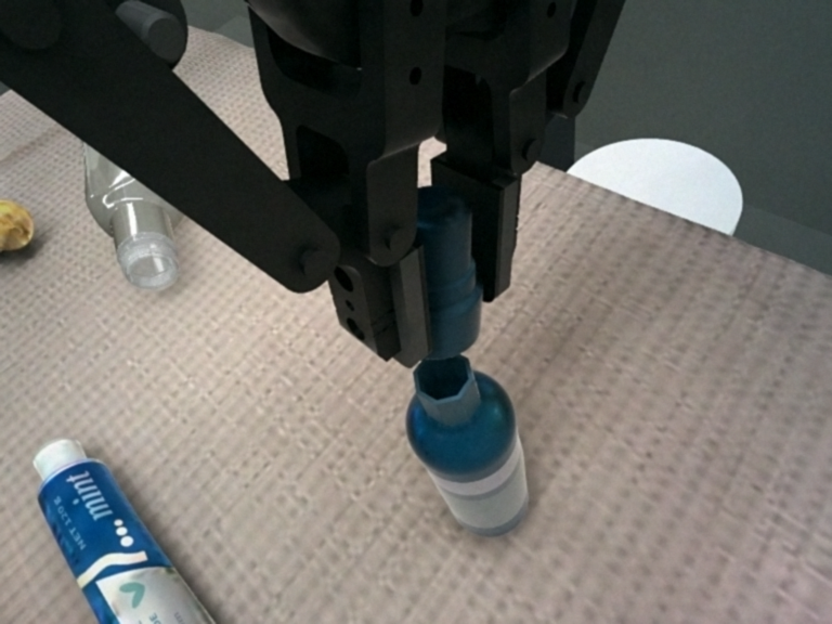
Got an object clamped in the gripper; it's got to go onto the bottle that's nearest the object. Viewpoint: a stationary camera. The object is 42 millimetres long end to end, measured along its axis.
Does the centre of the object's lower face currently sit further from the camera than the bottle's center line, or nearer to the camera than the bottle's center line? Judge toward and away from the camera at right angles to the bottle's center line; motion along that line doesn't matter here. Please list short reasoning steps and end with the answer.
Lower end at (436, 328), bottle at (442, 375)
Gap along the axis ≈ 17.7 mm
Pushed straight on, it lands at (447, 358)
Its miss has a component of 14.6 px further from the camera
Scale that way ≈ 2.86 px/mm
Offset = 14.6 / 2.86 = 5.1 mm
=> Further
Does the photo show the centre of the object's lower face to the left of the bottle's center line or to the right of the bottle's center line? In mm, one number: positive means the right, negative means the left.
3.1
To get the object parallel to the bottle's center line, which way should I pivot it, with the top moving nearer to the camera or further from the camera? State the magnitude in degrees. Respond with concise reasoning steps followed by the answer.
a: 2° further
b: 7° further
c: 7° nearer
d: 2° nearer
Lower end at (436, 328)
30 mm back along its center line: (430, 245)
If it were straight, that would be at (412, 261)
The difference has a component of 10.6 px further from the camera
At about 3.13 px/mm, that's 10.6 / 3.13 = 3.4 mm
Its top leans asin(3.4 / 30) = 7° that way, so its lower end points nearer to the camera
=> c
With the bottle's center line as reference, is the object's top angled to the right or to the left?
Right
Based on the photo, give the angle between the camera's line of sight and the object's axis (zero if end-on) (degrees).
42
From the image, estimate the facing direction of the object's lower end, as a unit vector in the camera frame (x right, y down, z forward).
[0.07, 0.69, 0.72]
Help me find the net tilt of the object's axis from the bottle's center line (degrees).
12
